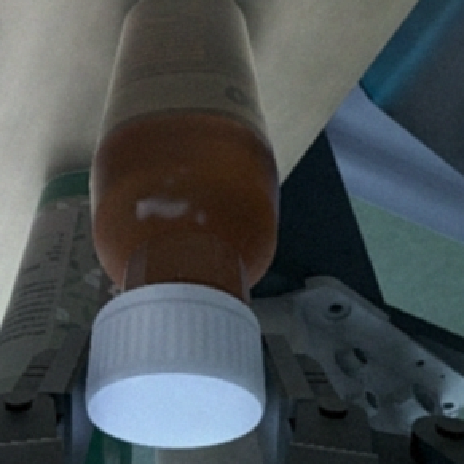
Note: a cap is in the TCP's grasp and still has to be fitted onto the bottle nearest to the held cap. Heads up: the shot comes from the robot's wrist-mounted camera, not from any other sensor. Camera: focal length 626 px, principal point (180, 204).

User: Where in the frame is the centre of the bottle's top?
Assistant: (185, 325)
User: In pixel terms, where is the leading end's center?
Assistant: (176, 328)
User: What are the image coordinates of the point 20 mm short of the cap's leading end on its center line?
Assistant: (175, 410)
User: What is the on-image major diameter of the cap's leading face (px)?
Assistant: 165 px
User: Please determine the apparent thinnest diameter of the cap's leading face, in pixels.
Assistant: 87 px
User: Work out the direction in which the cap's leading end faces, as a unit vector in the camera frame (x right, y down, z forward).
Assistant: [0.01, -0.74, 0.67]
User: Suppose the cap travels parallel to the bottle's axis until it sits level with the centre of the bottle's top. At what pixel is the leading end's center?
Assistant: (176, 310)
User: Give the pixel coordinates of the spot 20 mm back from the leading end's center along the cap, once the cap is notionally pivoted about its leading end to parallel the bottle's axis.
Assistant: (175, 402)
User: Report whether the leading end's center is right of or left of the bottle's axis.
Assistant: Left
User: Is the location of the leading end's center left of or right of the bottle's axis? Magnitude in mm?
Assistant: Left, 2.0 mm
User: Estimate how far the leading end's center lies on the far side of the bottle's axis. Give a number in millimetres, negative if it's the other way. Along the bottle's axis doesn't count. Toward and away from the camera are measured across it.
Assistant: -5.5
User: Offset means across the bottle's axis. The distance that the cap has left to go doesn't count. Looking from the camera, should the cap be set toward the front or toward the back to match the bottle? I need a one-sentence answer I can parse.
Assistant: It should be set toward the back.
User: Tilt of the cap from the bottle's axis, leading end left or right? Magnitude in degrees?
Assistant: 0°
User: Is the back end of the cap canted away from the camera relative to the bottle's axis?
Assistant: Yes
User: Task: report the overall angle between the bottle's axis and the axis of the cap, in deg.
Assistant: 10°
